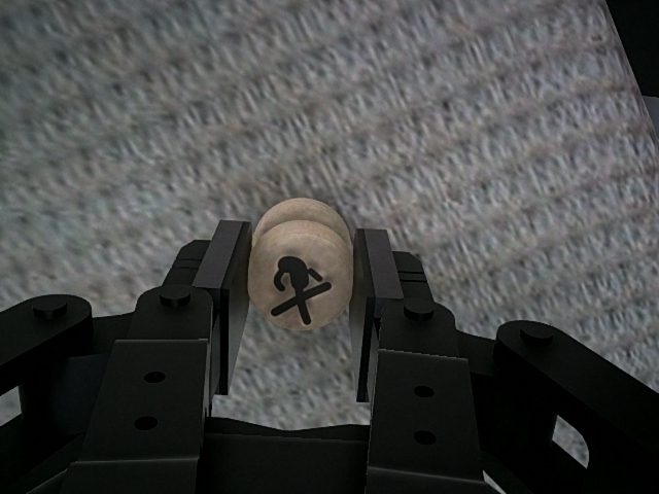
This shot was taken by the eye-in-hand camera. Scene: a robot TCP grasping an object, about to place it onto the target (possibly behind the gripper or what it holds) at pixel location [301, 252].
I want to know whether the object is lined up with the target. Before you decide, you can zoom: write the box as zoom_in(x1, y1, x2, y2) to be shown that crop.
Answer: zoom_in(210, 160, 390, 340)
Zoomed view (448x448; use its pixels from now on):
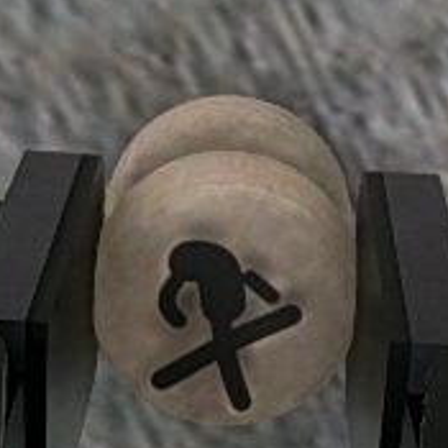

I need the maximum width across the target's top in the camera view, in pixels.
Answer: 236 px

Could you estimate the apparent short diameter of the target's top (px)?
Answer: 226 px

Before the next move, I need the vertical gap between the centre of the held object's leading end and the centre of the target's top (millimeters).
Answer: 10.3 mm

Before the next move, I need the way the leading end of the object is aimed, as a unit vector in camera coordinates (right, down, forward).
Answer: [-0.01, -0.38, 0.92]

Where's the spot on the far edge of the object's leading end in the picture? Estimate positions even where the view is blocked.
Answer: (218, 376)

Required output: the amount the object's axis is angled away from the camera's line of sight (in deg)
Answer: 24°

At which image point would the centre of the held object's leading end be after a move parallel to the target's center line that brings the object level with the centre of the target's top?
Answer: (230, 235)

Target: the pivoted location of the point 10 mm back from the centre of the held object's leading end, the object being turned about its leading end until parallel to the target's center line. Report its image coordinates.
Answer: (225, 296)

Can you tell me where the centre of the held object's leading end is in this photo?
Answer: (227, 264)

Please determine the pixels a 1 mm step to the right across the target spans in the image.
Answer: 10.0

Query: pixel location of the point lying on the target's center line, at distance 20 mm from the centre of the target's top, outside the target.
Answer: (221, 291)

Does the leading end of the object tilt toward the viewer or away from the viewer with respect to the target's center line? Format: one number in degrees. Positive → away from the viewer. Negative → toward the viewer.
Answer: -7

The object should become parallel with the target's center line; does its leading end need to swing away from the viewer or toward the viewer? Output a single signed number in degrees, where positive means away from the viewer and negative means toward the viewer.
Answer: 7

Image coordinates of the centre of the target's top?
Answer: (226, 231)
